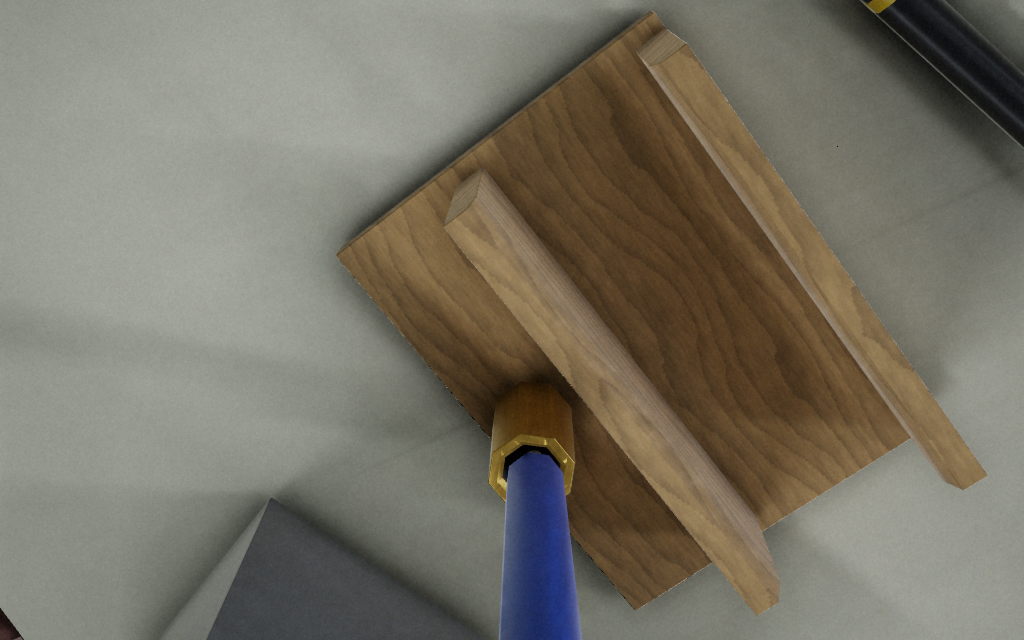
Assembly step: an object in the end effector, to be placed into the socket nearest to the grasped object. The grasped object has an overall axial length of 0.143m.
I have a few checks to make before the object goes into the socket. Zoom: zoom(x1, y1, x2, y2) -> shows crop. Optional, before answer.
zoom(440, 350, 660, 570)
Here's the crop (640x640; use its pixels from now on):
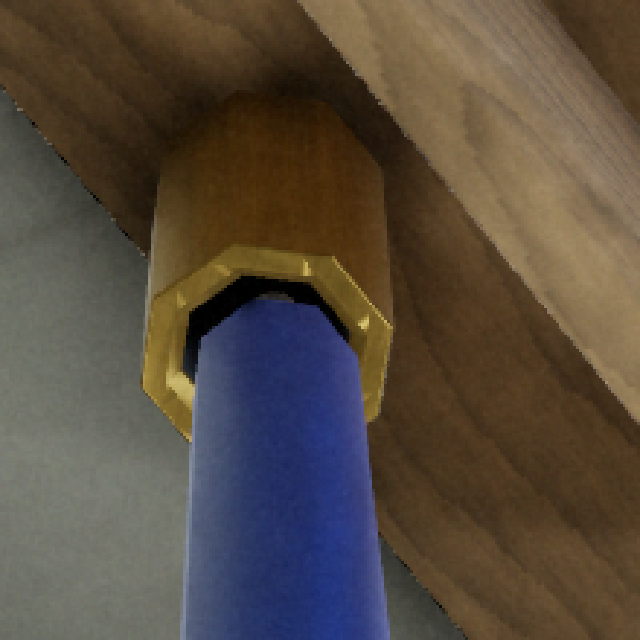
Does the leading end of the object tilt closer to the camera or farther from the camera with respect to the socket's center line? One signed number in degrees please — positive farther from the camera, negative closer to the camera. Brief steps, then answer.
If it were straight, the object would be seen about 27° from end-on
It's seen about 17° from end-on
Its back end leans 27 - 17 = 10° closer to the camera, so its leading end points farther from the camera
Answer: +10
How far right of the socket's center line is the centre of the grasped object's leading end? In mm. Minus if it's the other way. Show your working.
Leading end at [273, 310], socket at [266, 358]
Gap along the axis ≈ 4.1 mm
Pushed straight in, it lands at [273, 283]
Its miss has a component of 7.1 px right
Scale that way ≈ 14.39 px/mm
Offset = 7.1 / 14.39 = 0.5 mm
Answer: +0.5
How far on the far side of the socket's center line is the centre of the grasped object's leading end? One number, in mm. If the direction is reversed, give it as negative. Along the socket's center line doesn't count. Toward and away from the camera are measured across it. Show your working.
Leading end at [273, 310], socket at [266, 358]
Gap along the axis ≈ 4.1 mm
Pushed straight in, it lands at [273, 283]
Its miss has a component of 74.3 px closer to the camera
Scale that way ≈ 12.94 px/mm
Offset = 74.3 / 12.94 = 5.7 mm
Answer: -5.7
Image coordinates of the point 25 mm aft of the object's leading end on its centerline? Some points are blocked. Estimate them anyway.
[276, 429]
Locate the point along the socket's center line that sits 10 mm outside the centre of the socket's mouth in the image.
[266, 427]
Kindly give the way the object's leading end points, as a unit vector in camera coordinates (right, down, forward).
[0.01, -0.16, 0.99]
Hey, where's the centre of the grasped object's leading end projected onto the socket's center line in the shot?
[266, 385]
